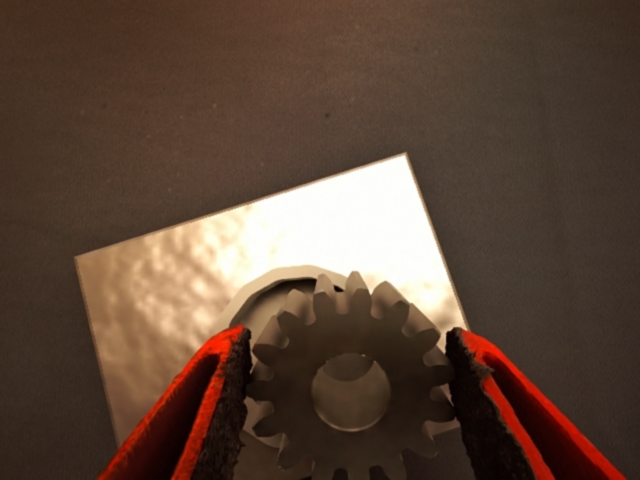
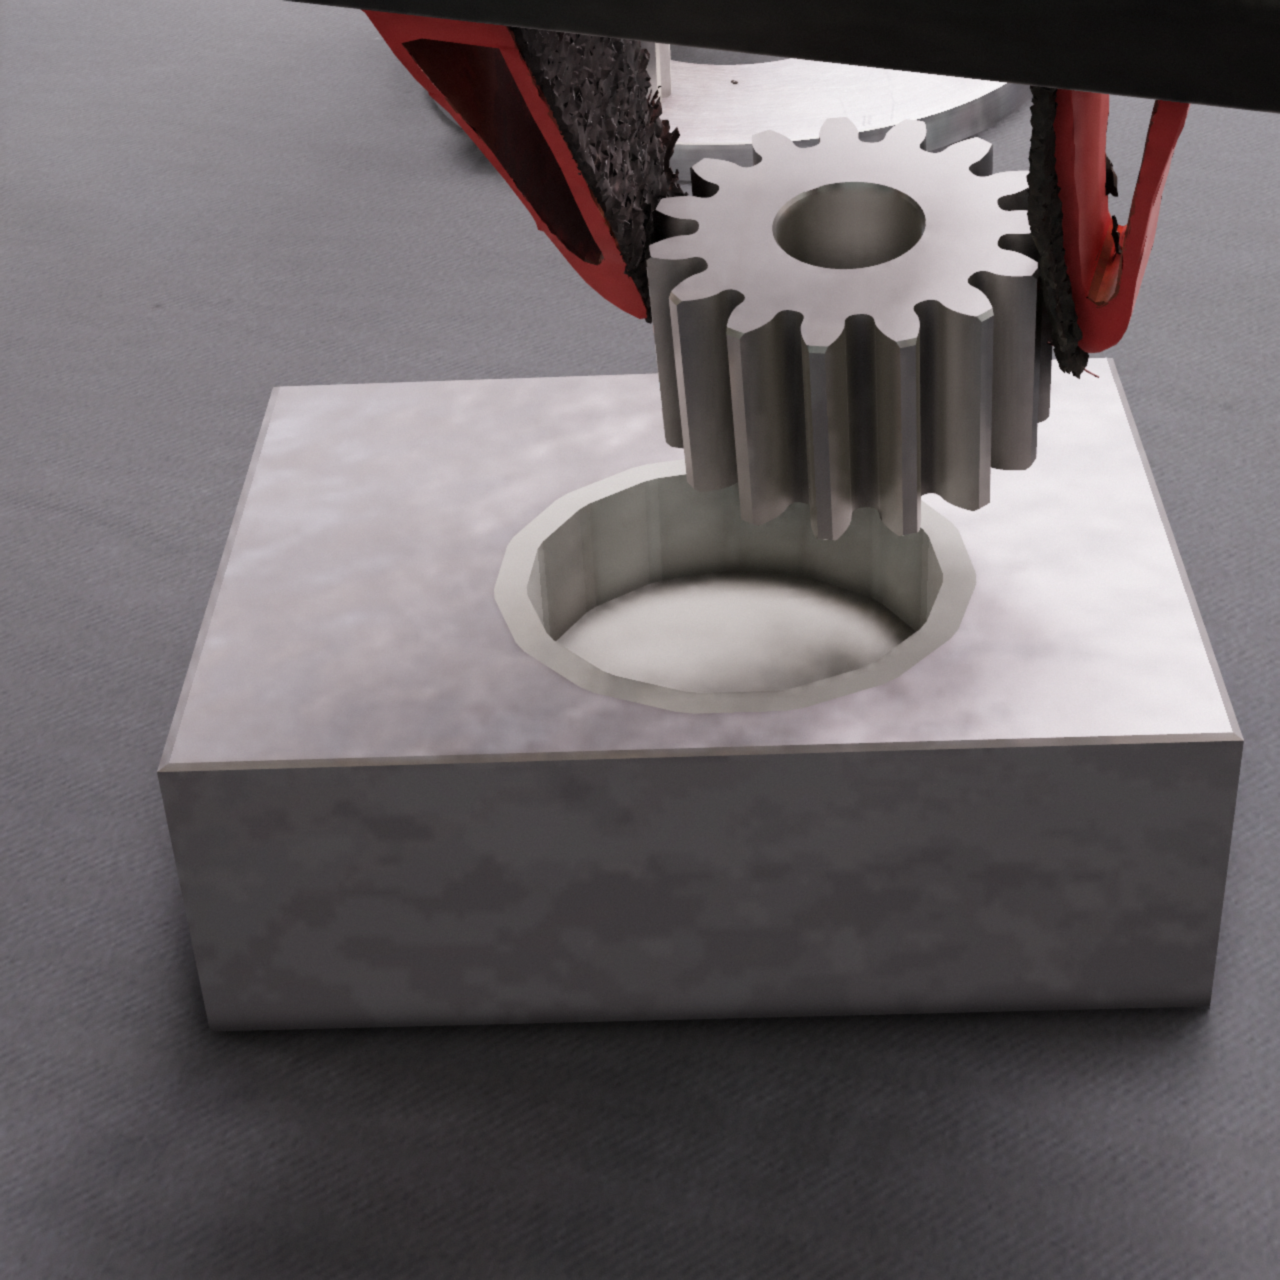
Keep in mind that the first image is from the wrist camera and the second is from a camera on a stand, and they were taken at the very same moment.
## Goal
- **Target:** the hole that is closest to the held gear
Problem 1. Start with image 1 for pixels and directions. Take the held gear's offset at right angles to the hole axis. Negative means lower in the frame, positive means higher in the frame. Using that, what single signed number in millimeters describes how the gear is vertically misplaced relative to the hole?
+3.8 mm

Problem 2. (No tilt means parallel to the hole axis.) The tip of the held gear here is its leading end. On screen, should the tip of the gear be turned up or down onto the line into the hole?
down

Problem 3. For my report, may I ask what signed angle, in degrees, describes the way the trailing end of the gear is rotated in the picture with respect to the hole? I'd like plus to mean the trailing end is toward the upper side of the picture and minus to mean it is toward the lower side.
-10°

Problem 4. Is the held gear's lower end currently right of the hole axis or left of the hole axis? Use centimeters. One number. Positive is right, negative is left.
1.34

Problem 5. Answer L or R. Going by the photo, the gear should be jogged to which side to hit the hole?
L

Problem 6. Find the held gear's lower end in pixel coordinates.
(345, 351)

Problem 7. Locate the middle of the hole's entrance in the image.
(300, 355)

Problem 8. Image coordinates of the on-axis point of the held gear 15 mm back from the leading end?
(348, 373)

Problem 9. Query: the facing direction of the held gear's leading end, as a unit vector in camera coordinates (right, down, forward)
[0.02, -0.05, 1.00]

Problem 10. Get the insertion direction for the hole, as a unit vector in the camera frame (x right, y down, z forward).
[0.03, 0.13, 0.99]

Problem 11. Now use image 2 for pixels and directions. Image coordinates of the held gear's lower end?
(855, 415)

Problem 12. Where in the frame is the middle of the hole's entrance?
(733, 572)

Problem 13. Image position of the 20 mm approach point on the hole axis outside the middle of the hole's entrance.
(729, 421)

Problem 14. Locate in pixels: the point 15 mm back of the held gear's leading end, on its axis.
(851, 305)

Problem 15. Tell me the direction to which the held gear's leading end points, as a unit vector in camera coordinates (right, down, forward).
[0.09, 0.72, 0.69]

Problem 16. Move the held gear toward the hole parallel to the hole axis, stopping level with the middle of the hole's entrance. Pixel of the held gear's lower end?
(853, 570)

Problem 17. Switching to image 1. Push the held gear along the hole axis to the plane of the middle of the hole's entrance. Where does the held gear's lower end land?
(344, 342)

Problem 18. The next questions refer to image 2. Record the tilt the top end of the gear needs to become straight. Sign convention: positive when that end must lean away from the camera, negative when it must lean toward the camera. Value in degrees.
10°

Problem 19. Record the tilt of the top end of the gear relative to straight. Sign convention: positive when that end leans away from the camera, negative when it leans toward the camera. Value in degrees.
-10°
